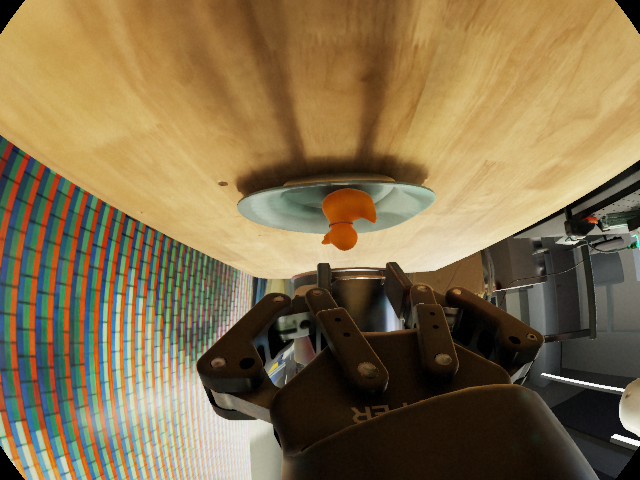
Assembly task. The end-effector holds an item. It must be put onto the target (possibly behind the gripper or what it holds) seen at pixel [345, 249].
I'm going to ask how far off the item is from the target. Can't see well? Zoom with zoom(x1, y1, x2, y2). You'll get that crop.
zoom(270, 230, 430, 390)
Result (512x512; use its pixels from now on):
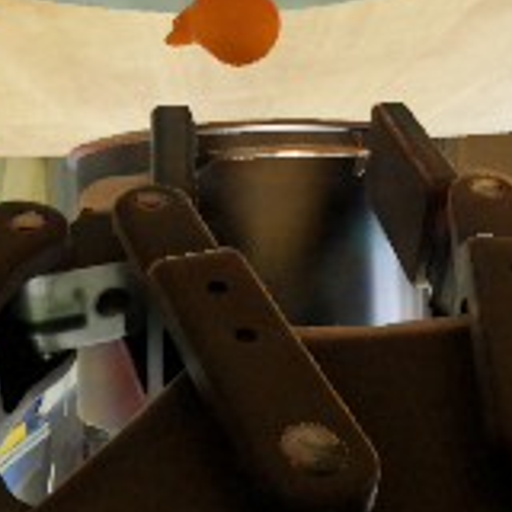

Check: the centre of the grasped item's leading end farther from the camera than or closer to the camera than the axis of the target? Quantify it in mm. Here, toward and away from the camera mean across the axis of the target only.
Can't tell exactly from this view: somewhere between 10.0 mm closer and 7.0 mm farther. A closer look or another angle would help.
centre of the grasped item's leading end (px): (247, 155)

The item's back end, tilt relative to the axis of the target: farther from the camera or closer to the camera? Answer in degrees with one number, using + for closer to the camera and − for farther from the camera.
+3.0
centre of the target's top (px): (240, 61)
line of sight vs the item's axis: 80.4 degrees
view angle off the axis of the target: 77.0 degrees
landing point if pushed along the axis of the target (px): (242, 60)
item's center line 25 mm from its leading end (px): (251, 249)
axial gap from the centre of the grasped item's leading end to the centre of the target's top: 25.7 mm

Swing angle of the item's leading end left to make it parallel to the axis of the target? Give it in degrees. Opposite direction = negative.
+0.6
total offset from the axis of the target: 0.7 mm
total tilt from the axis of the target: 3.1 degrees
